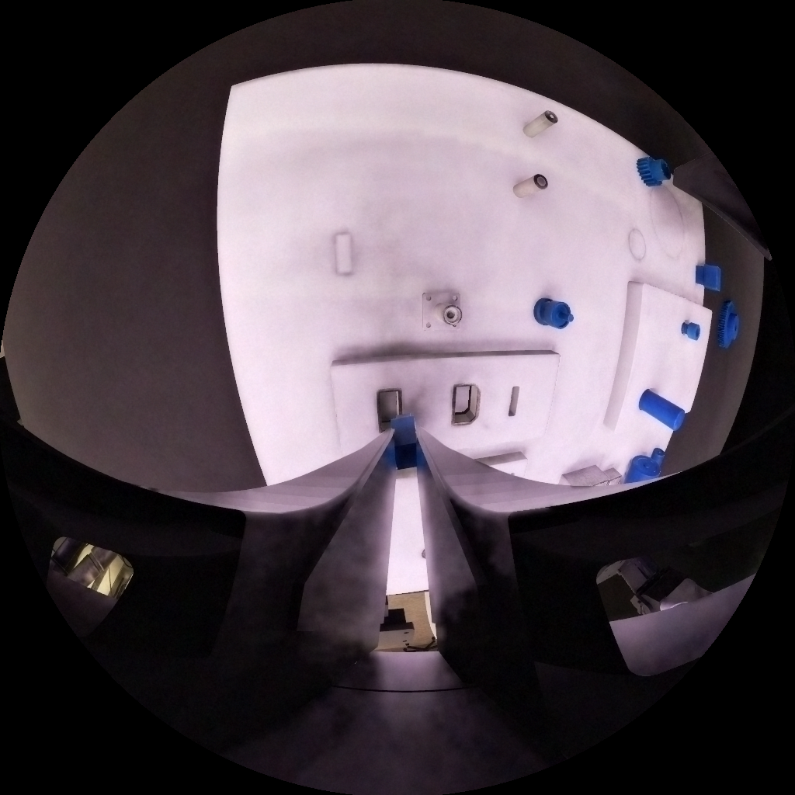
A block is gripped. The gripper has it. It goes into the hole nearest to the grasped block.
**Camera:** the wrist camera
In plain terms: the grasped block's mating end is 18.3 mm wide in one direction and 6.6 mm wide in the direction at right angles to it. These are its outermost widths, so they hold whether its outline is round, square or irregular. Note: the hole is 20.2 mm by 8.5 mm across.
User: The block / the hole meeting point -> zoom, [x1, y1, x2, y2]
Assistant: [330, 350, 460, 480]
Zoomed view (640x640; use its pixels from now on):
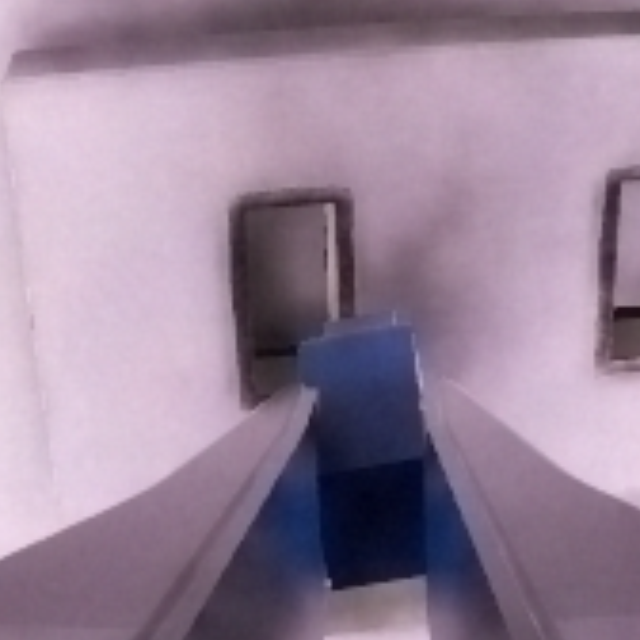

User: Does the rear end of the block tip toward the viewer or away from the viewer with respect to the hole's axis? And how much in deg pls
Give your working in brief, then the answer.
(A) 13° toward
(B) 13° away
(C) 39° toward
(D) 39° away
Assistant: If it were straight, the block would be seen about 32° from end-on
It's seen about 19° from end-on
Its rear end leans 32 - 19 = 13° toward the viewer, so its leading end points away from the viewer
Answer: A

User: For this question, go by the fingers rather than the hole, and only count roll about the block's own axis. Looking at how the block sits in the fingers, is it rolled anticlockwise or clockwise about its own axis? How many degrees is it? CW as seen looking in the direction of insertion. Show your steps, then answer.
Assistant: Across its leading end, its midline runs from (341, 415) to (411, 402)
Square in the fingers, that would run from (340, 410) to (411, 408)
So it's rolled about 9° anticlockwise
Answer: 9° anticlockwise

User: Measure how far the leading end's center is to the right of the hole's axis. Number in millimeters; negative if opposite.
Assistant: 4.8

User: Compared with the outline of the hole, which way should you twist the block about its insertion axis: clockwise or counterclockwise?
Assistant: Twist it clockwise.

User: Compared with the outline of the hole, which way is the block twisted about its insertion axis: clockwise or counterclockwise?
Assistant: It's twisted counterclockwise.

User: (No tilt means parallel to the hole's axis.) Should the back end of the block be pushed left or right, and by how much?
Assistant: Right, 6°

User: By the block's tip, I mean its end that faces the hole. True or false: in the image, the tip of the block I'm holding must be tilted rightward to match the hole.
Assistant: False

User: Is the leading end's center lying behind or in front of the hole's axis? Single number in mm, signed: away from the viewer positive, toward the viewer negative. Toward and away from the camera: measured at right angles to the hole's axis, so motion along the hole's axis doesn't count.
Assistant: 9.0

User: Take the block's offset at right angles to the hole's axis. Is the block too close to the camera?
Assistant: No.

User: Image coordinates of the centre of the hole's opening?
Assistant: (294, 304)

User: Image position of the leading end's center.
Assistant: (376, 409)

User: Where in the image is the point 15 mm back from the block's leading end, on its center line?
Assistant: (377, 470)

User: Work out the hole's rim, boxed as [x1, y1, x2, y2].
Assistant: [242, 201, 343, 401]

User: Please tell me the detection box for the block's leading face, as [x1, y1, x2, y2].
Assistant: [322, 309, 428, 504]

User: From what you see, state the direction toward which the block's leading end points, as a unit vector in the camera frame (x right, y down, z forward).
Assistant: [0.03, -0.21, 0.98]

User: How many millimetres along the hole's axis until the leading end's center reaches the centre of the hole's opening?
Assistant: 7.2 mm

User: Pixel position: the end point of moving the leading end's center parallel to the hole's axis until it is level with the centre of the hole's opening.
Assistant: (364, 371)

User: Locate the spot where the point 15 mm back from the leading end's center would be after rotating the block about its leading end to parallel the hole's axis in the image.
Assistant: (404, 500)
